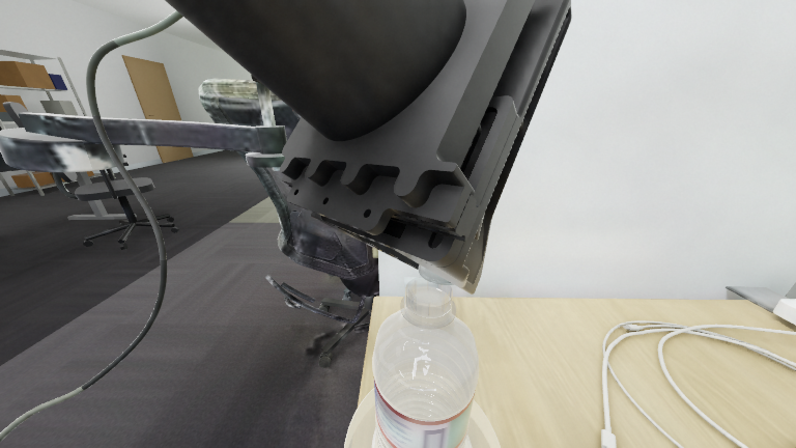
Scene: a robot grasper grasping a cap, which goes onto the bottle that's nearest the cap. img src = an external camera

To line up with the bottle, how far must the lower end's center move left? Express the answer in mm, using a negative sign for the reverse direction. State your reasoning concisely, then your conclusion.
Lower end at [444, 270], bottle at [429, 289]
Gap along the axis ≈ 6.5 mm
Pushed straight on, it lands at [443, 280]
Its miss has a component of 13.7 px right
Scale that way ≈ 1.86 px/mm
Offset = 13.7 / 1.86 = 7.4 mm
So: 7.4
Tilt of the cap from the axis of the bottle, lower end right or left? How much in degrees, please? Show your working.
Lower end at [444, 270]
10 mm back along its center line: [444, 254]
If it were straight, that would be at [445, 254]
The difference has a component of 1.0 px left
At about 1.9 px/mm, that's 1.0 / 1.9 = 0.5 mm
Its top leans asin(0.5 / 10) = 3° that way, so its lower end points right
So: Right, 3°
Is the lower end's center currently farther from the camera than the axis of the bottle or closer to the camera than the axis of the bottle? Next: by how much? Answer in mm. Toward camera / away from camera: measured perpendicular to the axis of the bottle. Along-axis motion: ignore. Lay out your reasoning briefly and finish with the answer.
Lower end at [444, 270], bottle at [429, 289]
Gap along the axis ≈ 6.5 mm
Pushed straight on, it lands at [443, 280]
Its miss has a component of 11.0 px farther from the camera
Scale that way ≈ 1.13 px/mm
Offset = 11.0 / 1.13 = 9.7 mm
So: Farther, 9.7 mm
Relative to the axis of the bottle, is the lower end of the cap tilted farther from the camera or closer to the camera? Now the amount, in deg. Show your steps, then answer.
If it were straight, the cap would be seen about 56° from end-on
It's seen about 59° from end-on
Its top leans 59 - 56 = 3° farther from the camera, so its lower end points closer to the camera
So: Closer, 3°
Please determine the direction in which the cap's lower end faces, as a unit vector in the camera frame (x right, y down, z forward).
[0.04, 0.94, 0.35]
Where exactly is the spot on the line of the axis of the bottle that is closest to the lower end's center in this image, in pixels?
[429, 279]
